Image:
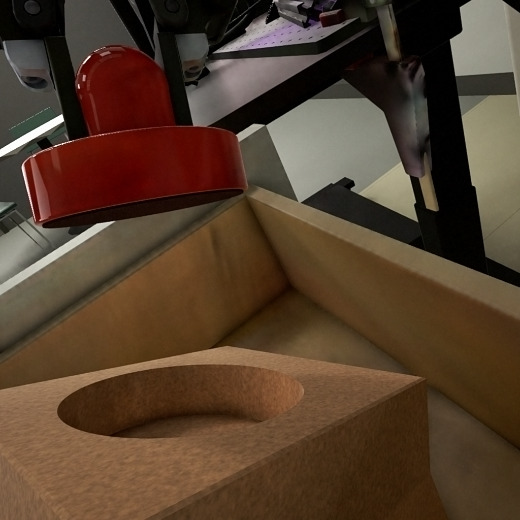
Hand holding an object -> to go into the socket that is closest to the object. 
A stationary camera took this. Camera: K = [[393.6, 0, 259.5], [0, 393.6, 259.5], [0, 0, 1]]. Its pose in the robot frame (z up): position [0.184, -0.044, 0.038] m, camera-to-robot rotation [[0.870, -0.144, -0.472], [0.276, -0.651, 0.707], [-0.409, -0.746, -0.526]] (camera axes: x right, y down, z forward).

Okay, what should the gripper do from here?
Tilt the object's back end 11° to the right and 6° further from the camera, pivoting on its leading end. Move the object 11.9 mm to the right and 17.6 mm nearer to the camera. Then guide it straight in.
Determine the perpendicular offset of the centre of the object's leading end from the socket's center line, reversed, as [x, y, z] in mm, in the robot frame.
[20.5, -5.3, 1.9]
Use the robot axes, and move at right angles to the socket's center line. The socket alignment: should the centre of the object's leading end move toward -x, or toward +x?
+x
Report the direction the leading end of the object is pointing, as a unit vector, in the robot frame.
[-0.03, -0.51, -0.86]
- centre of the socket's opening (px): (187, 390)
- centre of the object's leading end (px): (149, 210)
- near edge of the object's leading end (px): (146, 202)
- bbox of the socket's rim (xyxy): [57, 364, 303, 438]
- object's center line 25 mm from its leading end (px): (134, 141)
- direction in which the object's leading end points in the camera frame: [0.19, 0.98, 0.11]
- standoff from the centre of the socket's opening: 62.0 mm
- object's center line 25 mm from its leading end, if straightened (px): (148, 143)
